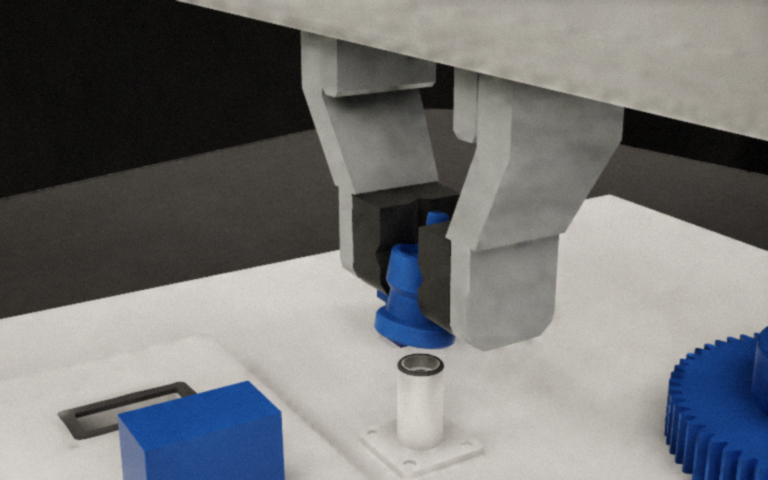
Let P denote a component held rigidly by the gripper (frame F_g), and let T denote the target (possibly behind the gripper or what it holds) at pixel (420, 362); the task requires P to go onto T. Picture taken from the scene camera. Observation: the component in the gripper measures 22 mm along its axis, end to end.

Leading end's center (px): (413,335)
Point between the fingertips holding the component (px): (439,310)
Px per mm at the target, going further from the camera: 2.5
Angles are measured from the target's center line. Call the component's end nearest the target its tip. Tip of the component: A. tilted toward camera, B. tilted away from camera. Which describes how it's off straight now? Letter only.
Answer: A
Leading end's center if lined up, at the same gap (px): (421,332)
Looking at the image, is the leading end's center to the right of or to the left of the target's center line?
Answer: Left
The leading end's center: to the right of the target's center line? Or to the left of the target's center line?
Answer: Left
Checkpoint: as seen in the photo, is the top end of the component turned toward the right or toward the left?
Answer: right
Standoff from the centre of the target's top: 5.9 mm
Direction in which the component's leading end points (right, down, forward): [-0.19, 0.96, 0.21]
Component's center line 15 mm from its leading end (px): (430,253)
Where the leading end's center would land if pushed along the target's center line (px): (413,365)
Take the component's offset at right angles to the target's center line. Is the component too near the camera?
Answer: Yes
